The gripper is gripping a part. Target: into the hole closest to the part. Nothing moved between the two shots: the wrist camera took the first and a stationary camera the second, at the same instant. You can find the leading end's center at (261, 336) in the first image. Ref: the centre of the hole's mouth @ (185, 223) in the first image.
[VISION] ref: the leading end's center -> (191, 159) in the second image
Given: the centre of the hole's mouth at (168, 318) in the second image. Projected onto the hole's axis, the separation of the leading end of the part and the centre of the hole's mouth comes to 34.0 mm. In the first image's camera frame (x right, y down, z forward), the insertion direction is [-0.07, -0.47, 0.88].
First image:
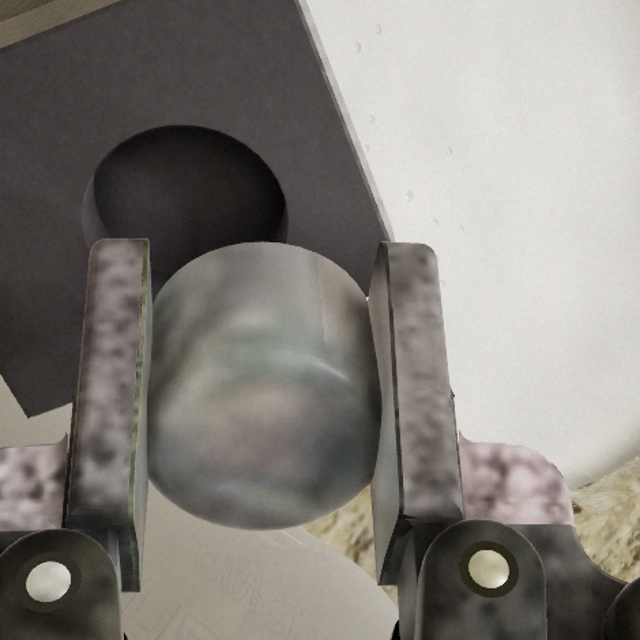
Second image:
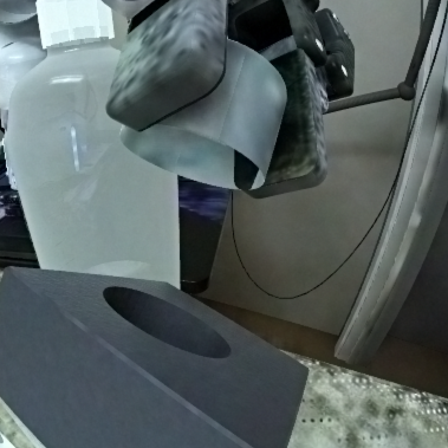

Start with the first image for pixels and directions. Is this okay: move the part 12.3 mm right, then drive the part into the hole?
No. That move goes the wrong way. Swing the part's back end 9 deg to the near side, pivoting on its leading end. Shift the part 12.3 mm left. Then guide it straight in.
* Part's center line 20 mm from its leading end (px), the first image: (263, 438)
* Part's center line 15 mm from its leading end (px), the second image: (211, 100)
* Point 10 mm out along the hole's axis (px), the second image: (187, 280)
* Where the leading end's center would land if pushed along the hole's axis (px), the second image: (123, 306)
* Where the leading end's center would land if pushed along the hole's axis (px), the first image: (261, 234)
